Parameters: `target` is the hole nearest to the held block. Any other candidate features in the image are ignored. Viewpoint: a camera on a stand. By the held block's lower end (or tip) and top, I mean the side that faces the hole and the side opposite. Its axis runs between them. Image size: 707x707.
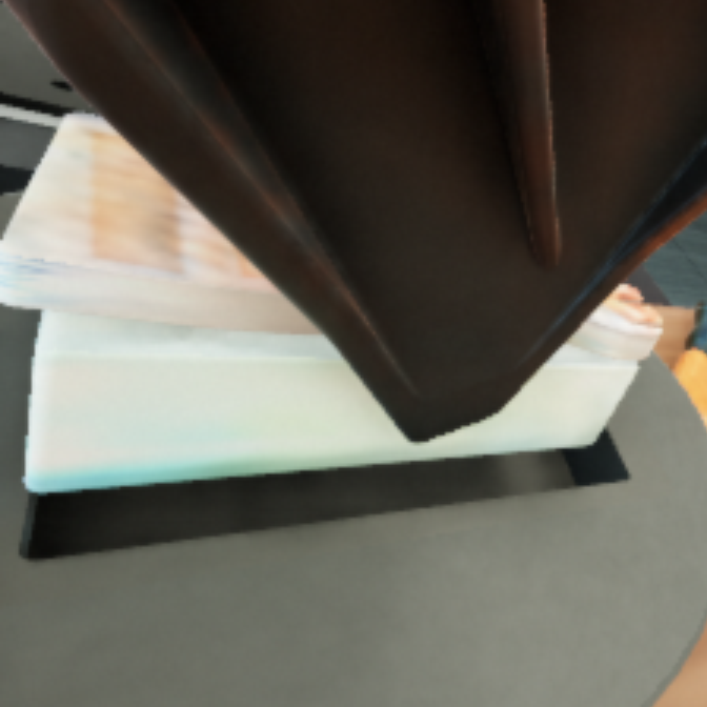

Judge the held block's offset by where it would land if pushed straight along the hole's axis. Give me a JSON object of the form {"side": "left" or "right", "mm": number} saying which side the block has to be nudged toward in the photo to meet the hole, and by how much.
{"side": "right", "mm": 4.7}
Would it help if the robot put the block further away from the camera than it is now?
No
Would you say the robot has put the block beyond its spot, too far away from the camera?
Yes
